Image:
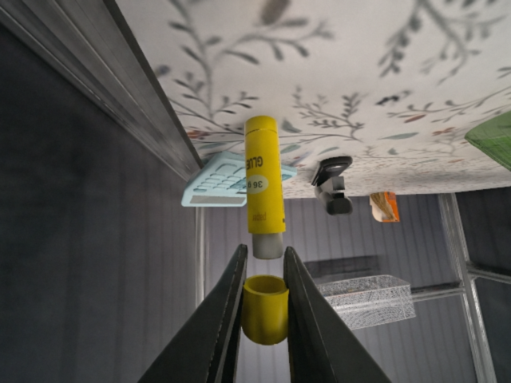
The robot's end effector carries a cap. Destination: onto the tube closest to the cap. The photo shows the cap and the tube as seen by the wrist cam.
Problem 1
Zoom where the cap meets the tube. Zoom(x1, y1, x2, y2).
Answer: zoom(190, 220, 320, 350)
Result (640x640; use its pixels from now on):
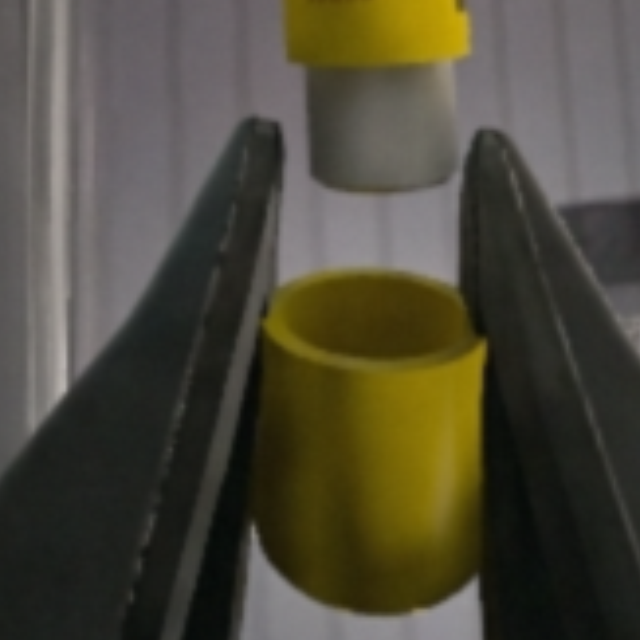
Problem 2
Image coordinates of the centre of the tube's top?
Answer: x=384, y=176
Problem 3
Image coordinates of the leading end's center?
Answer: x=373, y=312
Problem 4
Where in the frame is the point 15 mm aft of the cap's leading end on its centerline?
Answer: x=372, y=455
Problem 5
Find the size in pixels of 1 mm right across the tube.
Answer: 7.7
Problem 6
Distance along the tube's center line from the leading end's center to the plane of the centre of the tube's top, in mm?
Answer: 11.8 mm
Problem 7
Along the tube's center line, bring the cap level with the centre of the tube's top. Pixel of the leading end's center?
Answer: x=367, y=203
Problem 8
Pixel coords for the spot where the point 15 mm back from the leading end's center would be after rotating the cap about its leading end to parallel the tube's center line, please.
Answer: x=381, y=458
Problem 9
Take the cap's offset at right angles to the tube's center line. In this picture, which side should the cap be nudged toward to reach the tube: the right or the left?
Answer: It should be nudged toward the right.
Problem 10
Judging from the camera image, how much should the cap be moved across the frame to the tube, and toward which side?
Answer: 2.2 mm toward the right
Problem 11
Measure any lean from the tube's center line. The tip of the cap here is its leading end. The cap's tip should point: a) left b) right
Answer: a
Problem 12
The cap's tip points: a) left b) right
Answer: b
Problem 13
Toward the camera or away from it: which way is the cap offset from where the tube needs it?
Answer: Toward
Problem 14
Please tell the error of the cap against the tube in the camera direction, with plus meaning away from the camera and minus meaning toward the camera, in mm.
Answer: -12.5 mm
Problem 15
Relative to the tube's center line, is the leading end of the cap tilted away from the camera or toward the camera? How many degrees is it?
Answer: 2 degrees toward
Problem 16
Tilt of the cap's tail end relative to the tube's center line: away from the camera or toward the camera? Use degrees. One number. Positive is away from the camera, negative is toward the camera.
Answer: 2
